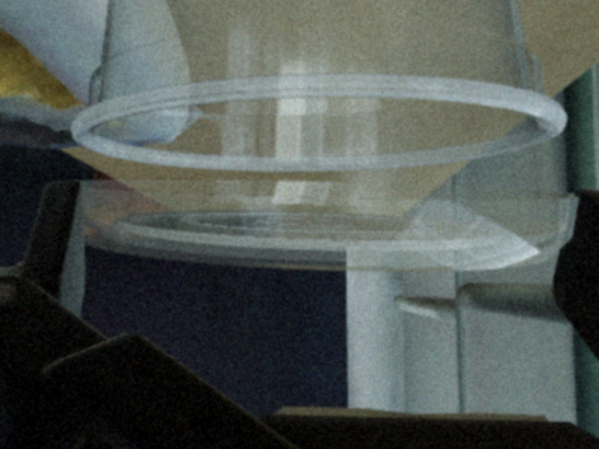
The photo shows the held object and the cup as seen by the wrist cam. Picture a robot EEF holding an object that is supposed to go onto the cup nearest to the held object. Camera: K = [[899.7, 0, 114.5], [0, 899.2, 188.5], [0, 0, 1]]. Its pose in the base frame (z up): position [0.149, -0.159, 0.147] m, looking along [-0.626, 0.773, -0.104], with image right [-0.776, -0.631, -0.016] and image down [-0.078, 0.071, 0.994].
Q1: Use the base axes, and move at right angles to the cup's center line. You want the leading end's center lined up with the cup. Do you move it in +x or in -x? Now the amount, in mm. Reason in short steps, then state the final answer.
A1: Move right ≈ 0.1 mm, along [-0.63, -0.78, 0.00]
Move away from the camera ≈ 0.7 mm, along [-0.78, 0.63, 0.00]
x: 0.1 × -0.63 + 0.7 × -0.78 = -0.6 mm
=> -x, 0.6 mm
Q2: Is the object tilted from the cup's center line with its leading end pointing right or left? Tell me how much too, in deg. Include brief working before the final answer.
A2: Leading end at (304,187)
10 mm back along its center line: (303,237)
If it were straight, that would be at (304,237)
The difference has a component of 1.6 px left
At about 5.19 px/mm, that's 1.6 / 5.19 = 0.3 mm
Its tail end leans asin(0.3 / 10) = 2° that way, so its leading end points right
=> Right, 2°
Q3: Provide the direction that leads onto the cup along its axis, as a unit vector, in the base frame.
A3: [0.00, 0.00, -1.00]
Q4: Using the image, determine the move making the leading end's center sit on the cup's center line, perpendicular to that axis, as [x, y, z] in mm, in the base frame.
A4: [-0.6, 0.3, 0.0]
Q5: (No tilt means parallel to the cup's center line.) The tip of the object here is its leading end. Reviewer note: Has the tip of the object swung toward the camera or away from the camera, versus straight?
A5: The tip has swung 8° toward the camera.
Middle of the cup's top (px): (304,143)
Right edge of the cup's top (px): (558,139)
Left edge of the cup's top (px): (77,147)
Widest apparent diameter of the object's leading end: 522 px
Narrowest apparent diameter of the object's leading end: 17 px
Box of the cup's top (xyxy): [71, 95, 565, 172]
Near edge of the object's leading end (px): (303,197)
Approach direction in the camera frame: [0.02, -0.99, 0.10]
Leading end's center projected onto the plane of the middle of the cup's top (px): (304,143)
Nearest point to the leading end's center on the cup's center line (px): (305,187)
